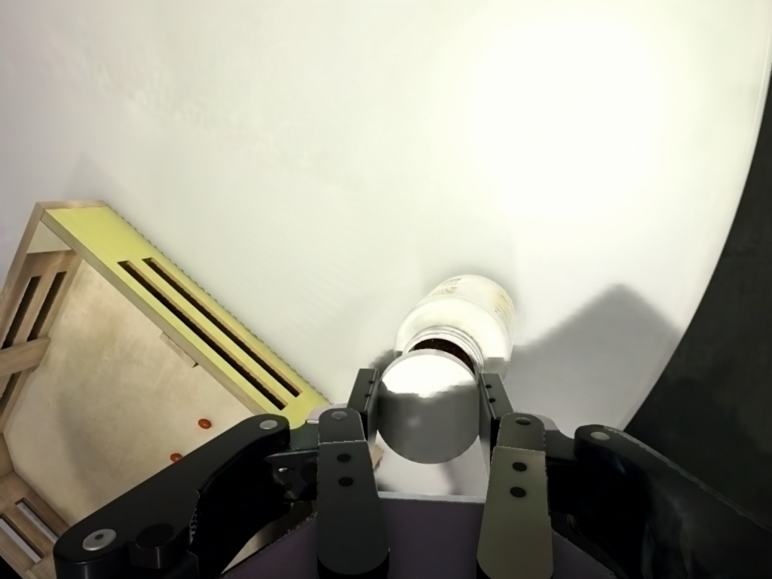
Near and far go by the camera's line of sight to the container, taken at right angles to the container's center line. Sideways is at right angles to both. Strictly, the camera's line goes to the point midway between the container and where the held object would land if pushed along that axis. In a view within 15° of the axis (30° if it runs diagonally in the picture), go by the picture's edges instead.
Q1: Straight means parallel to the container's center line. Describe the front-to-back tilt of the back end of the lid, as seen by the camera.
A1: Leaning toward the camera
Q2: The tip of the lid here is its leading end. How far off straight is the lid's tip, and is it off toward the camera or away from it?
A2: 15°, away from the camera
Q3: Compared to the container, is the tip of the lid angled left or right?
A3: Left.
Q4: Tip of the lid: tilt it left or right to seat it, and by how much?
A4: Right by 7°
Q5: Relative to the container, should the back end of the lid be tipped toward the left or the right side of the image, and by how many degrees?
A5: Toward the left side, 7 degrees
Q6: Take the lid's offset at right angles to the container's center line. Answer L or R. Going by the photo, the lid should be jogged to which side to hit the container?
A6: L
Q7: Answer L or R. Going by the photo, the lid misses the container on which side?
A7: R
